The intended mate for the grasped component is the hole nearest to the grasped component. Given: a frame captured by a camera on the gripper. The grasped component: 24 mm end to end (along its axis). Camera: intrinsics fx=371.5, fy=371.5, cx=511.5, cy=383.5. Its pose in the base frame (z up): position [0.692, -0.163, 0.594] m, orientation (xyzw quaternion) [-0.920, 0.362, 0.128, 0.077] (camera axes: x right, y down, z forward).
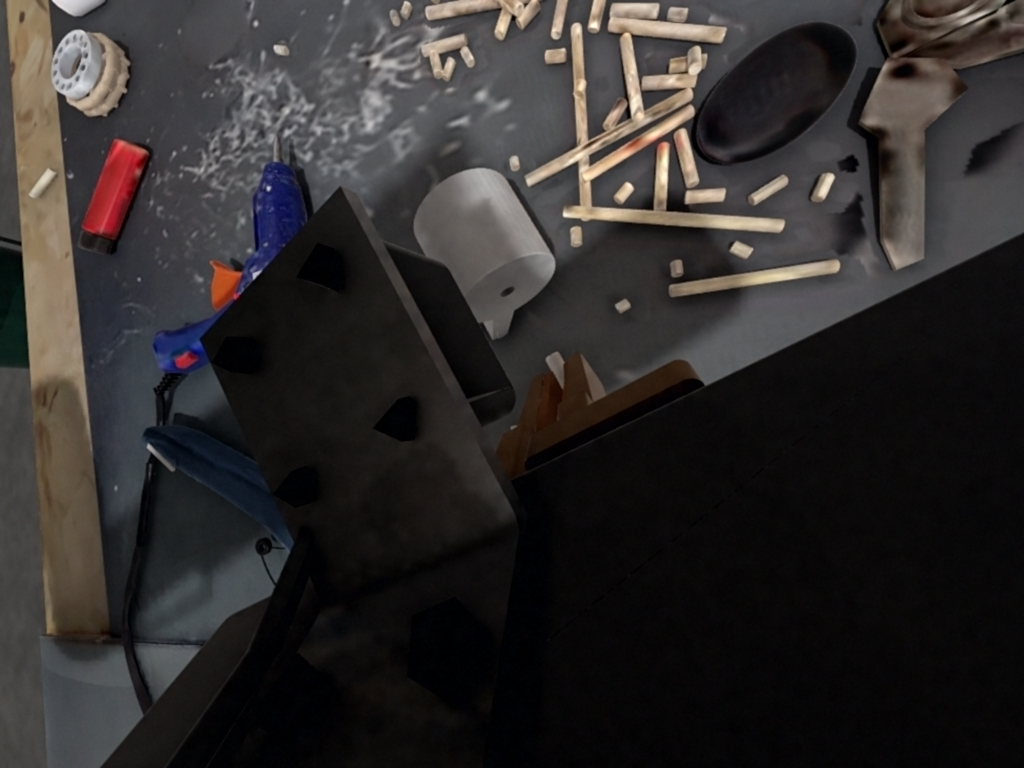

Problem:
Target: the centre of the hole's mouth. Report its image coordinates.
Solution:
(507, 291)
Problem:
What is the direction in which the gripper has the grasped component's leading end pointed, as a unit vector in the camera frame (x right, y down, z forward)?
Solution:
[-0.45, -0.88, 0.16]
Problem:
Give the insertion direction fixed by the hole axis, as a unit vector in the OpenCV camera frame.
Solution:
[-0.47, -0.86, 0.19]
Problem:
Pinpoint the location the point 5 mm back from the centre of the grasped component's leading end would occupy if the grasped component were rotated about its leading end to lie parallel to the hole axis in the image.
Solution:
(559, 368)
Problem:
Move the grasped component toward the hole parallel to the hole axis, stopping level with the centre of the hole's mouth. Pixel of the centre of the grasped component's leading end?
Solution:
(509, 282)
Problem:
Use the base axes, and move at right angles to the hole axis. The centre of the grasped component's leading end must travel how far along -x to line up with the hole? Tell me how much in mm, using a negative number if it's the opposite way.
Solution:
+3
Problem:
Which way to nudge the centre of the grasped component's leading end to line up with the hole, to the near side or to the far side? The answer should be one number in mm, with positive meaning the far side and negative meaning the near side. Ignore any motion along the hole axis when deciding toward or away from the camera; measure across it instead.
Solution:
+6
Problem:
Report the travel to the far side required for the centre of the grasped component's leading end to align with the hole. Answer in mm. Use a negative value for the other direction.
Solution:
+6
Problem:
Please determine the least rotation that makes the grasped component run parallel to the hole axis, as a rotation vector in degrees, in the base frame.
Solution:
[-1, 0, 1]
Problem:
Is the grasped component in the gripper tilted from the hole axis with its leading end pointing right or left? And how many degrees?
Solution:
Right, 1°
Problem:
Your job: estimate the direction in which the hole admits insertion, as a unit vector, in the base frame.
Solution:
[0.23, 0.97, 0.00]
